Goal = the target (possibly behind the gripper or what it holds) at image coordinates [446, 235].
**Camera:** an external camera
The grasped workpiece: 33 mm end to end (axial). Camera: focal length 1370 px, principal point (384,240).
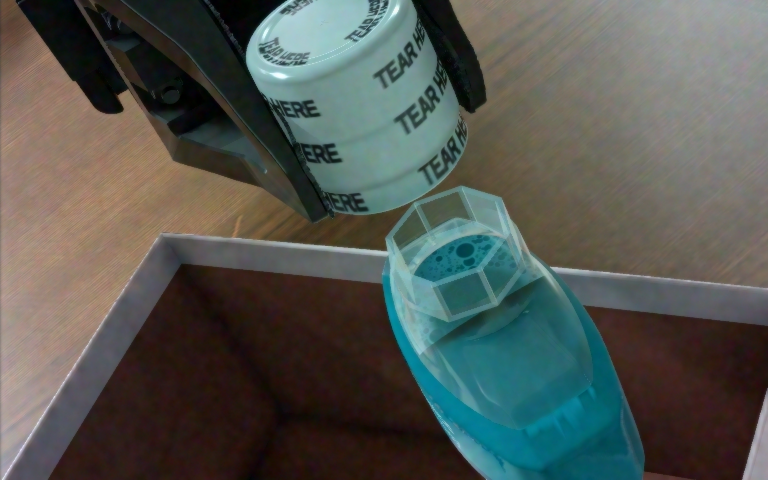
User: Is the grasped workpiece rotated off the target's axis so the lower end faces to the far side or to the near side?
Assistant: near side
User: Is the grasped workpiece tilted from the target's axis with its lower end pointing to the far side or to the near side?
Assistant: near side
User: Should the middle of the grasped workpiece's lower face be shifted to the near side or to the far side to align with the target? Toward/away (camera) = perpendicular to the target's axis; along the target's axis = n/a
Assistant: near side
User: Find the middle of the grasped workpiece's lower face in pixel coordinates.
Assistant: (390,160)
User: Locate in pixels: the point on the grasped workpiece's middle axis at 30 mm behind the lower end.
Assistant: (329,33)
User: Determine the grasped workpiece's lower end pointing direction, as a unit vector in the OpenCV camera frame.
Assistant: [0.36, 0.71, 0.60]
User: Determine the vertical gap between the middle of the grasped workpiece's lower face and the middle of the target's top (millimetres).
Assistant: 21.1 mm
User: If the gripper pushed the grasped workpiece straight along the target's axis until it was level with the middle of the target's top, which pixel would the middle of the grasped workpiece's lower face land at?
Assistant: (426,233)
